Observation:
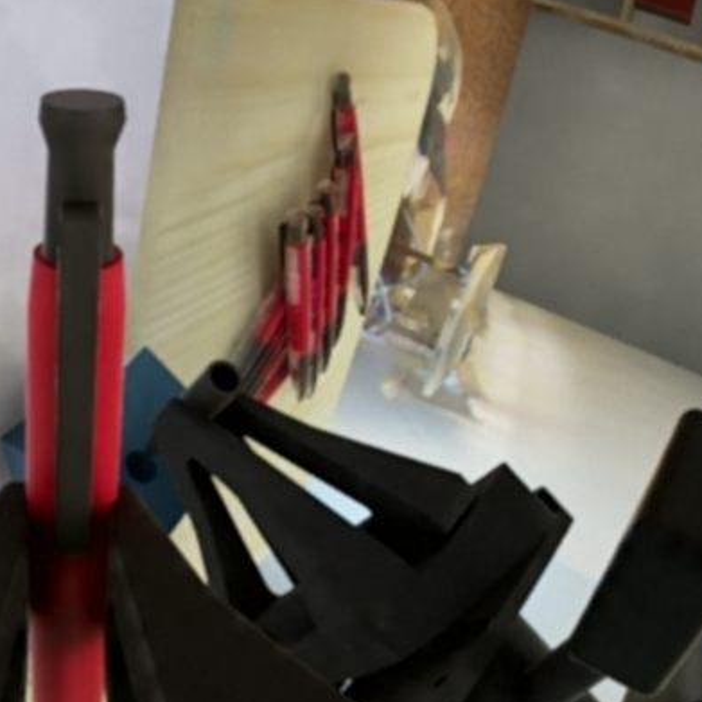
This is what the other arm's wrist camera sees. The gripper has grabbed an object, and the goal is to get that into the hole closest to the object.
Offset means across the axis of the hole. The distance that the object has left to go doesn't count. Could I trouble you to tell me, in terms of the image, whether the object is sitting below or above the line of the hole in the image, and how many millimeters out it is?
Above, 1.7 mm
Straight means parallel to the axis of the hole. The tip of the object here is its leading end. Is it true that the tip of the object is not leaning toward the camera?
Yes
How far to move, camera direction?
3.9 mm toward the camera.
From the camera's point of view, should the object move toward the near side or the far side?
Toward the near side.
